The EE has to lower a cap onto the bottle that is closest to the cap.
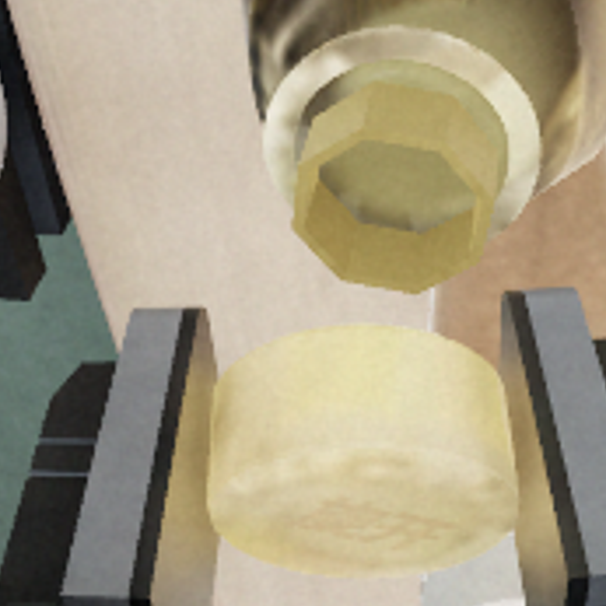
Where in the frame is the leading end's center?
(358, 401)
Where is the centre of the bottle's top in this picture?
(390, 216)
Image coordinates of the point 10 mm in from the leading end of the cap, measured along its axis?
(359, 488)
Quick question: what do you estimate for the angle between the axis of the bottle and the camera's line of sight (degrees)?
38°
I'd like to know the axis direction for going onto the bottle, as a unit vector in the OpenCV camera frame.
[0.14, -0.55, 0.82]
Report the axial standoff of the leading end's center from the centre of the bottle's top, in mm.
26.9 mm
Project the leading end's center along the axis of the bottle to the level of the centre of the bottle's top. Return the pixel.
(390, 237)
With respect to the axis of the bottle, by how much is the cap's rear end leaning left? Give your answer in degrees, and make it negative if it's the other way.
-10
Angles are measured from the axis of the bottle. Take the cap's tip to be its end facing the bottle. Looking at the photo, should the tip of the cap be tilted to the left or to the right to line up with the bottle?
To the right.
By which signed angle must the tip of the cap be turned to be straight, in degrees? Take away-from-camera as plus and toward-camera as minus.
+10°
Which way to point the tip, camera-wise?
Away from the camera.
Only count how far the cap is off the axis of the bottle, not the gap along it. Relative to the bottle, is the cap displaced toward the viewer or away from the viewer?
Away from the viewer
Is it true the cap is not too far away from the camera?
No
